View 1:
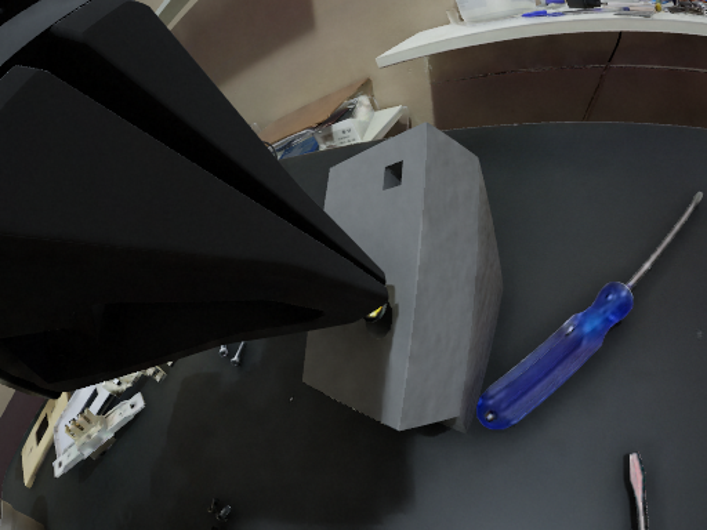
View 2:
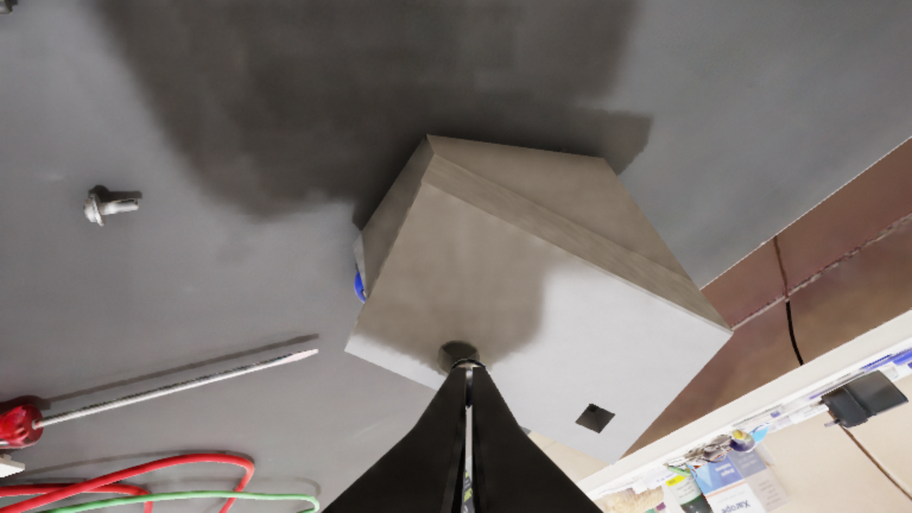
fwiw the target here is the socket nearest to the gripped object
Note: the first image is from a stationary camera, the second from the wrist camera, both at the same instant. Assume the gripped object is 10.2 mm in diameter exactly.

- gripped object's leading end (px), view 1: [377, 303]
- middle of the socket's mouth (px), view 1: [378, 318]
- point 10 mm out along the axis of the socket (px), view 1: [347, 315]
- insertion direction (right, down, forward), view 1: [0.80, 0.17, 0.57]
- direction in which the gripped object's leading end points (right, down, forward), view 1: [0.81, 0.16, 0.56]
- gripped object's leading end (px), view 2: [469, 372]
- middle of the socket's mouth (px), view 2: [458, 358]
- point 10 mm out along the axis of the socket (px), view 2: [455, 385]
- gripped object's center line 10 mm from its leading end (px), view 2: [467, 399]
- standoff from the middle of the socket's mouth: 1.9 mm
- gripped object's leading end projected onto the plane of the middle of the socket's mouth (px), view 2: [469, 367]
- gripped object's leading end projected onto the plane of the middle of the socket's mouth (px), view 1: [382, 303]
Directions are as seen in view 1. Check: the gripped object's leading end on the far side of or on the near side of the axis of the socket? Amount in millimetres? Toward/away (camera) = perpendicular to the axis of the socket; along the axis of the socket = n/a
1.0 mm to the near side
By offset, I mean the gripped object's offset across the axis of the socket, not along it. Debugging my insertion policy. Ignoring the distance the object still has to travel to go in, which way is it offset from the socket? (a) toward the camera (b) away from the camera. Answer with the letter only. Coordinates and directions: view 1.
a
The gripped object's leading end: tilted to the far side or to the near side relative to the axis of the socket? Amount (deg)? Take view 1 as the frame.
1° to the near side
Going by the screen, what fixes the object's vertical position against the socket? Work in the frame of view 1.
Bring it lower
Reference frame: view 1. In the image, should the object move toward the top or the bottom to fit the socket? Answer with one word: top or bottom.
bottom
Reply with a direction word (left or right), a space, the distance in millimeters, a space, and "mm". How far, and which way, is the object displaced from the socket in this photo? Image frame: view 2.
right 3.2 mm
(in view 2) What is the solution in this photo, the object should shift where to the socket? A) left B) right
A
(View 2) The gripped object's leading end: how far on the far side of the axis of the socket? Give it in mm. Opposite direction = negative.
2.4
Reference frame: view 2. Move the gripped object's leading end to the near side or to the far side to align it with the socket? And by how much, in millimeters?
2.4 mm to the near side
